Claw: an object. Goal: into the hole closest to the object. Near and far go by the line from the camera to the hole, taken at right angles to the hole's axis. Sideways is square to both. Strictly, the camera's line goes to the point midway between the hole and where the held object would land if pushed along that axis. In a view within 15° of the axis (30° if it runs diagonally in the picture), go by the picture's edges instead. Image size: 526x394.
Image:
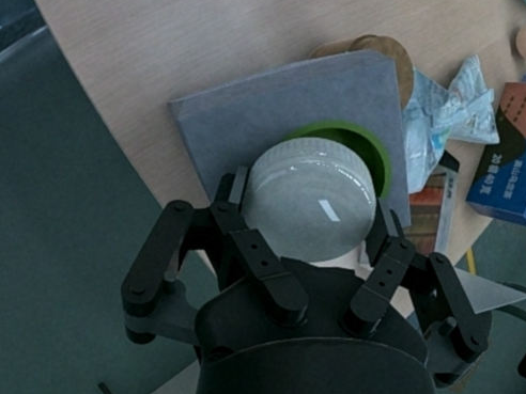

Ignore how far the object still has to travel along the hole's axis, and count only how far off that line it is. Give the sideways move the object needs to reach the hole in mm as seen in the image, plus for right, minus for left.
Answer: +10.2 mm

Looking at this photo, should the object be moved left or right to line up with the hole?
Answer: It should be moved right.

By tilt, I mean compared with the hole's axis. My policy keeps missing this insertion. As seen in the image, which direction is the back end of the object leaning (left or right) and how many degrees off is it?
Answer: Left, 13 degrees

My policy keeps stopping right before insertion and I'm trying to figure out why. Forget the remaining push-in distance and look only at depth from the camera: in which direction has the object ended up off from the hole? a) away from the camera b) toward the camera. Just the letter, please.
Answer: b

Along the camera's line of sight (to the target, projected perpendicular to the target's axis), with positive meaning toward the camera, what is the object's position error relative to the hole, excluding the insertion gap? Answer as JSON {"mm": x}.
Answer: {"mm": 7.9}
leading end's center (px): [309, 192]
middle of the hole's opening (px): [326, 186]
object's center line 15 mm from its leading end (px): [309, 209]
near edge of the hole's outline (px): [303, 134]
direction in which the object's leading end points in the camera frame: [0.01, -0.57, 0.82]
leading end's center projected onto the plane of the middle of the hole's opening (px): [306, 183]
